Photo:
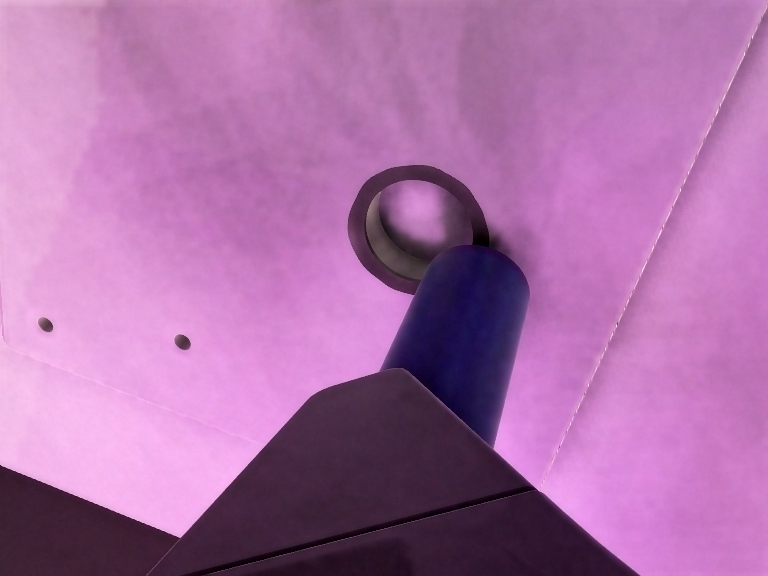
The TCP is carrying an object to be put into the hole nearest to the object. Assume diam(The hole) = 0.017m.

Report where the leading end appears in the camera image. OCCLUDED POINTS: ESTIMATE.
(476,289)
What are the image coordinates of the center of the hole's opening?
(417,232)
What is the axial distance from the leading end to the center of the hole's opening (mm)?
4.2 mm
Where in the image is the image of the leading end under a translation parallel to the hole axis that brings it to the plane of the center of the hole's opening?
(480,276)
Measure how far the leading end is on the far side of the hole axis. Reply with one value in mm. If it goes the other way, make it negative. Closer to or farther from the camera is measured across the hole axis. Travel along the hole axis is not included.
2.3
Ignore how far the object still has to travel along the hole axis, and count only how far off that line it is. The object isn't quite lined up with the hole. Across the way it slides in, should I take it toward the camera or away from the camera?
toward
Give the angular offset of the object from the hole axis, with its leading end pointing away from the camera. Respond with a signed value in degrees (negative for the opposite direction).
-6
